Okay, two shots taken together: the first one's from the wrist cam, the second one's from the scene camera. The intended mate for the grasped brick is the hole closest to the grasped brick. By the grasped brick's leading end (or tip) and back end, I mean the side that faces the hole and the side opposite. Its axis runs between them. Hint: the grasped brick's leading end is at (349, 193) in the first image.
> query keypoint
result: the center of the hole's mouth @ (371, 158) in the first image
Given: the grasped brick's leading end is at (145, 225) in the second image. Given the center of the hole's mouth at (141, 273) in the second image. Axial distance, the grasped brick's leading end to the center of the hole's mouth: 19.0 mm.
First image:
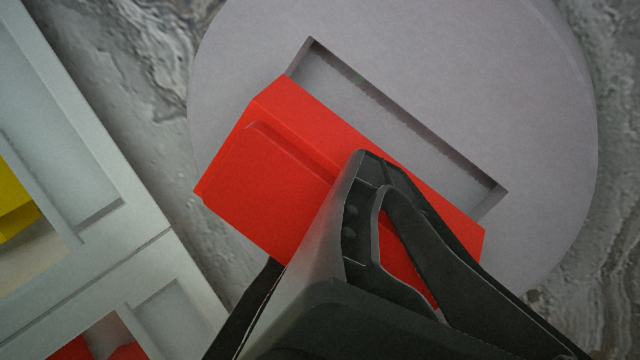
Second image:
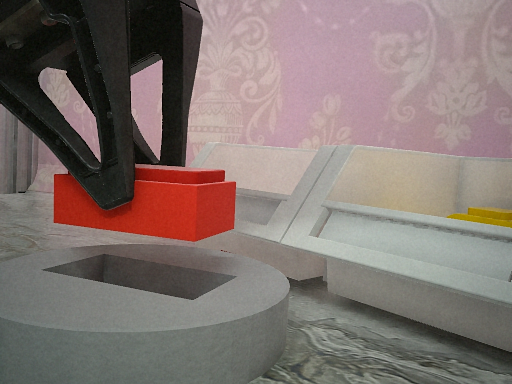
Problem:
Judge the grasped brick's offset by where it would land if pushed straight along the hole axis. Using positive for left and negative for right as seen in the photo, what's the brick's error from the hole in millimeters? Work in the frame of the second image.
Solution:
-0.7 mm

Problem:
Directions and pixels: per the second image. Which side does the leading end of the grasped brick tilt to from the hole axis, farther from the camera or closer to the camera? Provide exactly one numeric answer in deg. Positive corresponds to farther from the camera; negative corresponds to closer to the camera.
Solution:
0.5

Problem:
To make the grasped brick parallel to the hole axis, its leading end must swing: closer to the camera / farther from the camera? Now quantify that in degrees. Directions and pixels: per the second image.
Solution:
Closer, 0.5 degrees

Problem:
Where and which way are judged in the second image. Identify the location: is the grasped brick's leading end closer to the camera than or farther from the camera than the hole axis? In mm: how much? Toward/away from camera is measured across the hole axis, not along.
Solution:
Farther, 1.3 mm

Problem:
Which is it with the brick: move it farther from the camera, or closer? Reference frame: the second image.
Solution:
Move it closer to the camera, 1.3 mm.

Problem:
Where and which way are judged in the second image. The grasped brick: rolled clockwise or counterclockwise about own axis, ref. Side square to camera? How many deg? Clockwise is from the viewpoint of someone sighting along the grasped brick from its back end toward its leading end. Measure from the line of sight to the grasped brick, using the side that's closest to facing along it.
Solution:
Clockwise, 35.7 degrees

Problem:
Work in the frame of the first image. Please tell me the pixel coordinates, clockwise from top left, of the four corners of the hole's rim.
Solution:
(309, 34), (509, 191), (427, 269), (247, 129)

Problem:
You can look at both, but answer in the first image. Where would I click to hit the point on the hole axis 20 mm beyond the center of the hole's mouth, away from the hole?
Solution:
(351, 191)

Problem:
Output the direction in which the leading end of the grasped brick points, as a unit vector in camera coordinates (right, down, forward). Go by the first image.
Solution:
[0.31, -0.44, 0.84]

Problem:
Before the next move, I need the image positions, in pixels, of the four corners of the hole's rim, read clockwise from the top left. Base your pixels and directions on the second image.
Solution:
(40, 269), (104, 253), (238, 276), (192, 300)

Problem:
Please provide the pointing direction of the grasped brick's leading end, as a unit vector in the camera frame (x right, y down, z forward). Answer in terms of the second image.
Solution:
[-0.05, 0.99, 0.09]

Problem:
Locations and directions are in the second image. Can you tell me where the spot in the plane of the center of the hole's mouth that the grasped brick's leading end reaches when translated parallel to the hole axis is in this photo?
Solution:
(143, 272)

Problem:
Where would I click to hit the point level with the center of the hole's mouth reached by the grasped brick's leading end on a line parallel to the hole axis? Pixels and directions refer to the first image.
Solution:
(369, 162)

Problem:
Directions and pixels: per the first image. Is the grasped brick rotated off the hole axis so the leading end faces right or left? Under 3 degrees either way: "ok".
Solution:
ok

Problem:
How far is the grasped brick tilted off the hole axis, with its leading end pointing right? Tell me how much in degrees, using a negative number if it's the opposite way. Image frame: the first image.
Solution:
-0.9

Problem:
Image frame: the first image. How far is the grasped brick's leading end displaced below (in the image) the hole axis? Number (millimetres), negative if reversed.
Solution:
1.4

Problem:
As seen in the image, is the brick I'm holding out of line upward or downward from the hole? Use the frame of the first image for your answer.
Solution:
downward

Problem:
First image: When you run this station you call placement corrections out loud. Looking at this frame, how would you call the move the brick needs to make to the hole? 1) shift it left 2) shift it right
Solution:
2

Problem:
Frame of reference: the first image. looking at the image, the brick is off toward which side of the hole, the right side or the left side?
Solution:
the left side
